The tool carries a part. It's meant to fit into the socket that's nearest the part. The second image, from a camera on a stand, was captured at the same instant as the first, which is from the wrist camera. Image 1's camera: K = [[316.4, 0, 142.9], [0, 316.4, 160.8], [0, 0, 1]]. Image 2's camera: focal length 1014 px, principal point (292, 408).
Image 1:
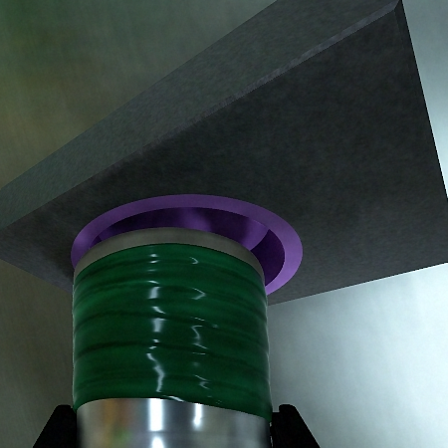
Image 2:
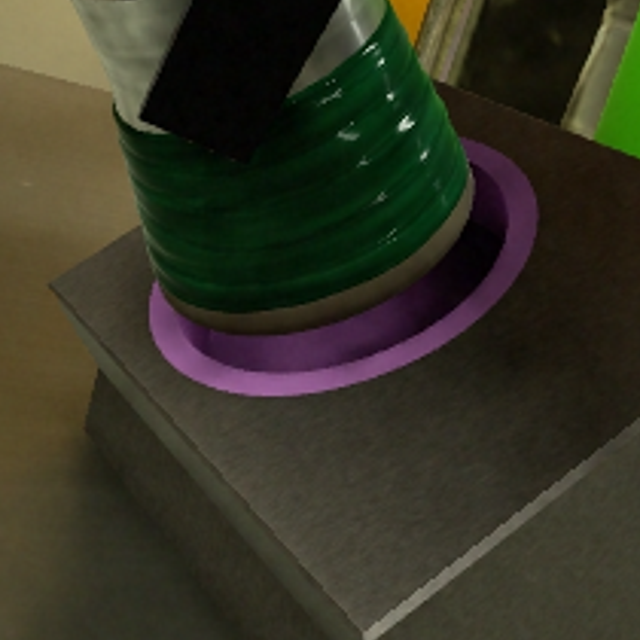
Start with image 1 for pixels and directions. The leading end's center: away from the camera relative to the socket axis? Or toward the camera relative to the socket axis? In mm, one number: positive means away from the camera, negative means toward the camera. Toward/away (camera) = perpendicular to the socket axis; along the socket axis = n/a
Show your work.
Image 1: leading end at (167, 281), socket at (183, 267)
Image 2: leading end at (311, 224), socket at (334, 249)
Let g be the gap along the axis, d the offset away from image 1's camera, and s the offset to the right in image 1
s ≈ -5.2 mm
In image 1 it looks 3.9 mm out along the axis: 0.88 g + 0.47 d + 0.01 s = 3.9
In image 2 it looks -2.2 mm across the axis (right is positive): -0.98 d - 0.19 s = -2.2
Solving: g = 2.8 mm, d = 3.3 mm
So: 3.3

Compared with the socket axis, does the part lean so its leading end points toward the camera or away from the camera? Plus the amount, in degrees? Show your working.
Leading end at (167, 281)
30 mm back along its center line: (169, 398)
If it were straight, that would be at (169, 399)
The difference has a component of 0.5 px toward the camera
At about 0.89 px/mm, that's 0.5 / 0.89 = 0.6 mm
Its back end leans asin(0.6 / 30) = 1° that way, so its leading end points away from the camera
So: Away, 1°

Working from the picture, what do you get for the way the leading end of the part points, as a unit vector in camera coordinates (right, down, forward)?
[0.04, -0.67, 0.74]

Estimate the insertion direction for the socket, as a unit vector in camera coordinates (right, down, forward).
[0.03, -0.69, 0.73]

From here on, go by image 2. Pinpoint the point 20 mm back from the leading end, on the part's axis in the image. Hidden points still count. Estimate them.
(276, 126)

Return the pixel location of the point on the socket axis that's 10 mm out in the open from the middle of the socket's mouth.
(316, 202)

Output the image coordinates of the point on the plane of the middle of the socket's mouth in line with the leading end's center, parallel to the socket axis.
(315, 236)

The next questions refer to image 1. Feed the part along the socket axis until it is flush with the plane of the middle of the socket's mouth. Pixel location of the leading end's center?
(167, 273)

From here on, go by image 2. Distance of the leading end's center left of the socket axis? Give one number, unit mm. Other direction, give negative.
2.2

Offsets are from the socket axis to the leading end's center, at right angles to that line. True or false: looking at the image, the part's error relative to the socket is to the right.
False

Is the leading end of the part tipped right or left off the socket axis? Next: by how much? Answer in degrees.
Left, 1°
